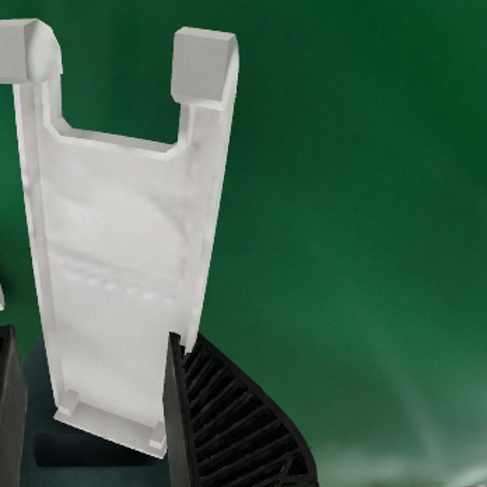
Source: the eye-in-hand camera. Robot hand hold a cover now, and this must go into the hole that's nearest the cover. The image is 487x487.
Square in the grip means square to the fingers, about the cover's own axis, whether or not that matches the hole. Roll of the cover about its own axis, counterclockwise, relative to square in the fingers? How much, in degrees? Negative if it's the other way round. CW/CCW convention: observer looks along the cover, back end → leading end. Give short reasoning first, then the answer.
Across its leading end, its midline runs from [57, 405] to [173, 447]
Square in the fingers, that would run from [49, 427] to [176, 424]
So it's rolled about 25° clockwise
So: -25

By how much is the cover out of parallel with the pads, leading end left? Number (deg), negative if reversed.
0

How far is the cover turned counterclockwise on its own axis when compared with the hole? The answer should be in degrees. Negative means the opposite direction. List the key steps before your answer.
Across its leading end, its midline runs from [57, 405] to [173, 447]
Matched to the hole, that would run from [49, 431] to [175, 420]
So it's rolled about 30° clockwise
So: -30

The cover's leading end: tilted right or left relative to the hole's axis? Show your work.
Leading end at [113, 426]
50 mm back along its center line: [111, 301]
If it were straight, that would be at [154, 302]
The difference has a component of 40.6 px left
At about 4.65 px/mm, that's 40.6 / 4.65 = 8.7 mm
Its back end leans asin(8.7 / 50) = 10° that way, so its leading end points right
So: Right

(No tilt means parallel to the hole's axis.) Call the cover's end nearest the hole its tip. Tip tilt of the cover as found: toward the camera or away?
As found, the tip is tilted 3° away from the camera.

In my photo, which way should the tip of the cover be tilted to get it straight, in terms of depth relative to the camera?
Toward the camera

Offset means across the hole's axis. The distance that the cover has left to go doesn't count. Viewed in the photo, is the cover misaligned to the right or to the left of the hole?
Right

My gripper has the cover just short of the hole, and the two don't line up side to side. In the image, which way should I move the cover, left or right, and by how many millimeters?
Left, 2.7 mm

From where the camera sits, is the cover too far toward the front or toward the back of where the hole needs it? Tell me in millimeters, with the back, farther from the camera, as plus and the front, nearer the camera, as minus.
+2.6 mm

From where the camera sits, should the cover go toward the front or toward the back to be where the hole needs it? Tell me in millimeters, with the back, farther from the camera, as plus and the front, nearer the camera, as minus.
-2.6 mm

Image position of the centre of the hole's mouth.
[96, 450]

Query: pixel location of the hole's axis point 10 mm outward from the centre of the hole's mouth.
[101, 433]

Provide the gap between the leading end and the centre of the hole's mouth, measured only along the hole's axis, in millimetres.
11.8

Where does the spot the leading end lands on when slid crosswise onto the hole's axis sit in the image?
[102, 430]

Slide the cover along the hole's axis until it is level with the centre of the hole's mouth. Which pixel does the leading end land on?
[106, 446]
